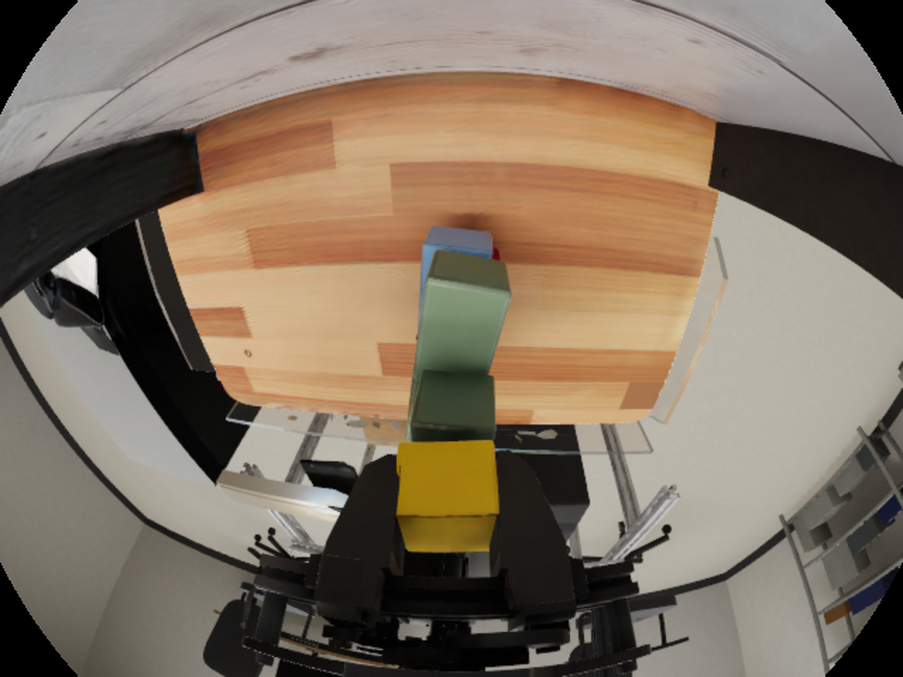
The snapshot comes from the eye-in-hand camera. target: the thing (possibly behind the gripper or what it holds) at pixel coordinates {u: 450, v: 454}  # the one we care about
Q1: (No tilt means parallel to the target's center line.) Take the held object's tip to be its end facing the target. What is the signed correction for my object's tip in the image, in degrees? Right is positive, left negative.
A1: 4°

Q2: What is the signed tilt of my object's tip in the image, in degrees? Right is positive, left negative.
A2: -4°

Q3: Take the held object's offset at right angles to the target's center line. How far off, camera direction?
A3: 1.9 mm too close to the camera.

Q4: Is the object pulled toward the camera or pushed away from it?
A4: pulled

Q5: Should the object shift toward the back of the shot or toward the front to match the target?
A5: Toward the back

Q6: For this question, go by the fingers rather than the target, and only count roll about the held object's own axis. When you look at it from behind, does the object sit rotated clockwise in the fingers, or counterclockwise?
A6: counterclockwise

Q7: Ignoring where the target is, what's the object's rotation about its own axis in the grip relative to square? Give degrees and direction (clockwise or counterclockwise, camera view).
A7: 4° counterclockwise

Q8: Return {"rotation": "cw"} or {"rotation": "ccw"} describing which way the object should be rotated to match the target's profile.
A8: {"rotation": "cw"}
